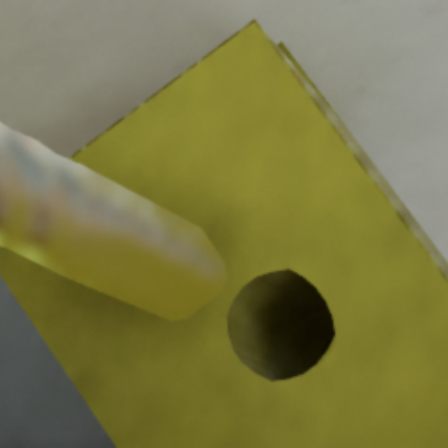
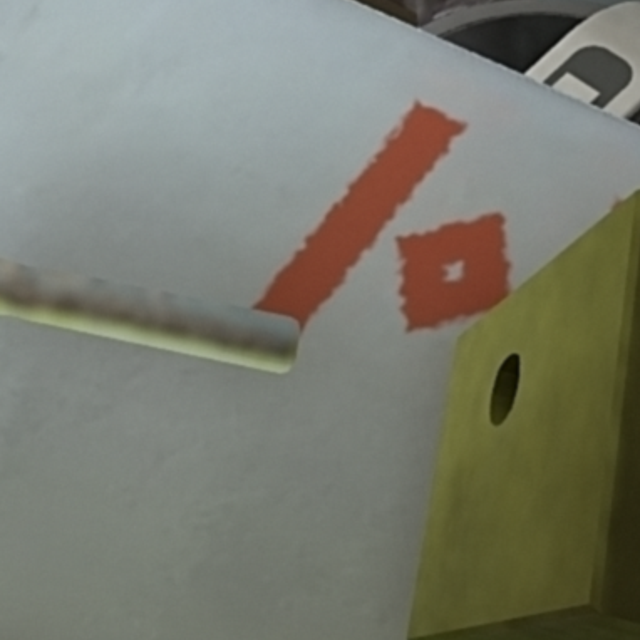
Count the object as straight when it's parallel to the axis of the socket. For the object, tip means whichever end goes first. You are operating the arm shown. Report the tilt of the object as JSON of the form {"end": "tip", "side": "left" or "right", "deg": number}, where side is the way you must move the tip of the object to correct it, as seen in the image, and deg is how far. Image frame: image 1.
{"end": "tip", "side": "left", "deg": 5}
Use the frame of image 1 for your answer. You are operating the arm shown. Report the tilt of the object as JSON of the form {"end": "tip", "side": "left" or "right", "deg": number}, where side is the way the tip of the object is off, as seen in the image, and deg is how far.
{"end": "tip", "side": "right", "deg": 5}
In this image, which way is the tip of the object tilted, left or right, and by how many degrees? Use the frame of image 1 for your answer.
Right, 5 degrees
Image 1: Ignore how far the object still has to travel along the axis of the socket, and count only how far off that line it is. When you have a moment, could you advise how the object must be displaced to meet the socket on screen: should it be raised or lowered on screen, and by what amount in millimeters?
Lowered, 1.0 mm
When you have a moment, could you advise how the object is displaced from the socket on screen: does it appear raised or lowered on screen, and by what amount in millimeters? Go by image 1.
Raised, 1.0 mm
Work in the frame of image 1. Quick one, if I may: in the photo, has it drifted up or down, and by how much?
Up, 1.0 mm
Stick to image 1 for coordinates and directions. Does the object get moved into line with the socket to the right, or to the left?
right
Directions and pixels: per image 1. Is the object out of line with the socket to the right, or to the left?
left
